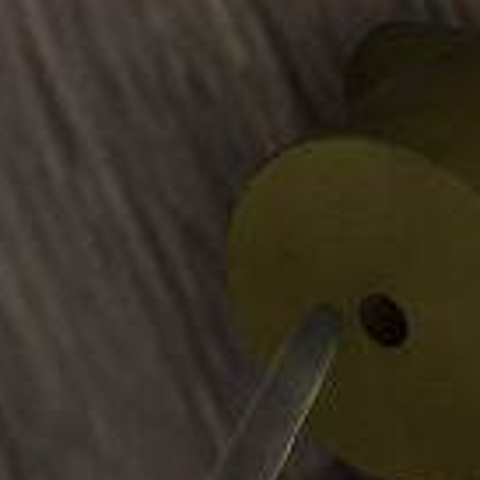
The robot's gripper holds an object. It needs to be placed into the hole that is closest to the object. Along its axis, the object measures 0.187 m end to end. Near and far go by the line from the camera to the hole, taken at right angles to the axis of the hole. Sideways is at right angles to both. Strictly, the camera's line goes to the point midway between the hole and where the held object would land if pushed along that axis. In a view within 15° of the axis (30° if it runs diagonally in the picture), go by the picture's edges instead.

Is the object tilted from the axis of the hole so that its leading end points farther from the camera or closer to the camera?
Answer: Farther

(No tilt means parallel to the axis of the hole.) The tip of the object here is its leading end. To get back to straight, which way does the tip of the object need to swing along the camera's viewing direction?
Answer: Toward the camera

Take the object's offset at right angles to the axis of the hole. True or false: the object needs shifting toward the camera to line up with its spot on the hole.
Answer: True

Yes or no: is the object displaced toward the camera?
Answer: No

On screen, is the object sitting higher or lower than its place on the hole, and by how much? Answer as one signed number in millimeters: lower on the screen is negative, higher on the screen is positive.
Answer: +4 mm

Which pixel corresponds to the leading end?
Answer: (329, 307)

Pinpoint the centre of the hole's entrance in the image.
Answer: (383, 320)

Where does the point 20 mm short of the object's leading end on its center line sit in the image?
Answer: (290, 387)

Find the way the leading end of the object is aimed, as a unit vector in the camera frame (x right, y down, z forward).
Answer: [0.18, -0.26, 0.95]

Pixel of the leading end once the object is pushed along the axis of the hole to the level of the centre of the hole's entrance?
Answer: (348, 293)
